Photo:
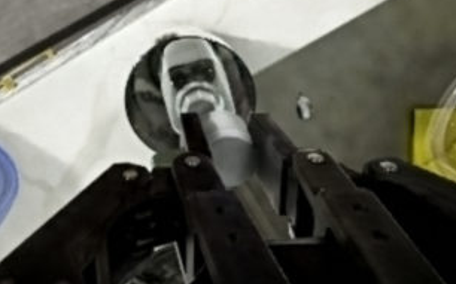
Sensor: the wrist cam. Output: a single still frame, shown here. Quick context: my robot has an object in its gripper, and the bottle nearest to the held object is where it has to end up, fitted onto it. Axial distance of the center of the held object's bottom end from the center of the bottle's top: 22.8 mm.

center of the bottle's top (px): [201, 114]
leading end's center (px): [218, 134]
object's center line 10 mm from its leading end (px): [223, 148]
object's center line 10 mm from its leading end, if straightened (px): [222, 143]
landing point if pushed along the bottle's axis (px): [212, 115]
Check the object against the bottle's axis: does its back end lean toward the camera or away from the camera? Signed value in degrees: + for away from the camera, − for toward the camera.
+13
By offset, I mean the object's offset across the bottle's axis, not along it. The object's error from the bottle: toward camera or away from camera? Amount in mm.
Away from camera, 2 mm.
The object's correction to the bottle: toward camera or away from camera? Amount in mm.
Toward camera, 2 mm.
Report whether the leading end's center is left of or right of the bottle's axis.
right
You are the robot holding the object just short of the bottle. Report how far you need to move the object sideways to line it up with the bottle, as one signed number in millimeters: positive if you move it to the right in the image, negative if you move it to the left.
-5 mm
